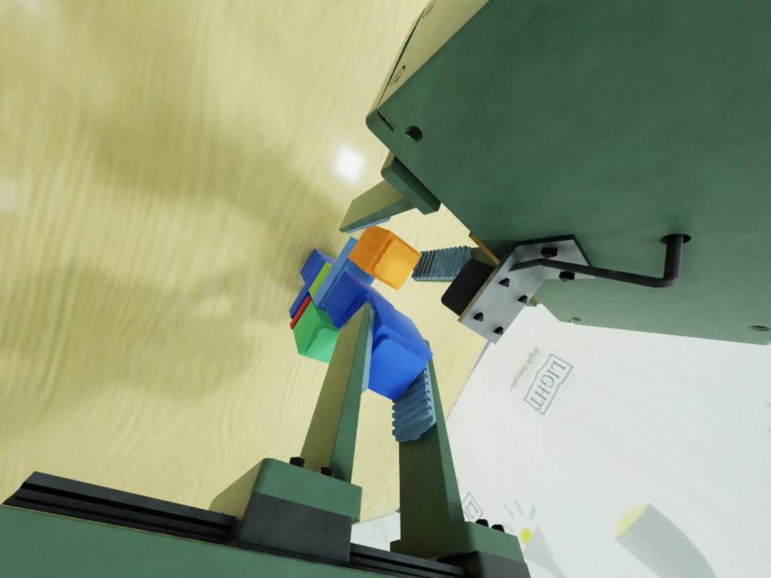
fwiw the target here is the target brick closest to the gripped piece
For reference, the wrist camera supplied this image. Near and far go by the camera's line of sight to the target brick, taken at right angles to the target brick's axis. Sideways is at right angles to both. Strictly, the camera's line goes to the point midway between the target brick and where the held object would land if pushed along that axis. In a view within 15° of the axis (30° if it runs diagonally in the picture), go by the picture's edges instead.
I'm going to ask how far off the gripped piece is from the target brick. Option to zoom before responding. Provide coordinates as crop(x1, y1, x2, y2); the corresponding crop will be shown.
crop(310, 230, 470, 390)
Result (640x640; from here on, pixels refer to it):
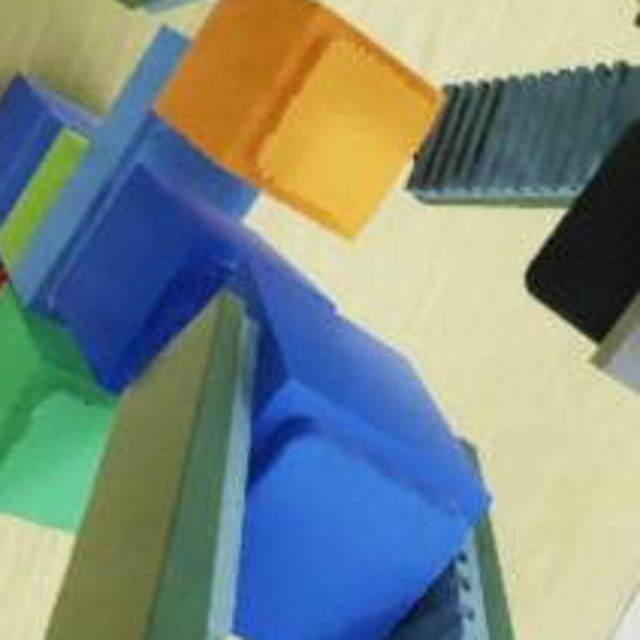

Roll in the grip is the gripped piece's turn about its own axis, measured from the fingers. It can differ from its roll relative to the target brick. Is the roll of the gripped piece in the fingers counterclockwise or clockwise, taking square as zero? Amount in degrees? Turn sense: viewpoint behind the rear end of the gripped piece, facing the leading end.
0 degrees

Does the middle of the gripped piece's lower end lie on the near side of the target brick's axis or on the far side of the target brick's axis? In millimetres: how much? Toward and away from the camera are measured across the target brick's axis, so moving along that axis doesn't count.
4.0 mm to the near side

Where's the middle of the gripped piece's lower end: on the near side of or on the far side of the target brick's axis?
Near side

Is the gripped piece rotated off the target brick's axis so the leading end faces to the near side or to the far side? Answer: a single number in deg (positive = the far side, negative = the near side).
+10

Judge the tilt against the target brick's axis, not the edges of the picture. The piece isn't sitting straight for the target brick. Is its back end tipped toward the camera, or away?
Toward

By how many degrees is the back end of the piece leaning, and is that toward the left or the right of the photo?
11°, toward the left.

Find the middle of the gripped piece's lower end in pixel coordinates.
[268, 387]

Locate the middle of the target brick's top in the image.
[233, 358]

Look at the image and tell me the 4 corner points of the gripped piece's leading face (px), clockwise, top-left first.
[246, 253], [409, 358], [288, 508], [123, 418]

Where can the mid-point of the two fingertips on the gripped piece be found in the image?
[302, 425]

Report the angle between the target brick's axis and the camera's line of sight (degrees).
36

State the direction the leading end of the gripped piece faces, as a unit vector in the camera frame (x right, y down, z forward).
[-0.18, -0.34, 0.92]

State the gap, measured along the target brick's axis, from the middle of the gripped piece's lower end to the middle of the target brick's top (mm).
17.4

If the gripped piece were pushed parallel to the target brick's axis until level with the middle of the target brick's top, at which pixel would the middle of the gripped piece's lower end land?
[227, 338]
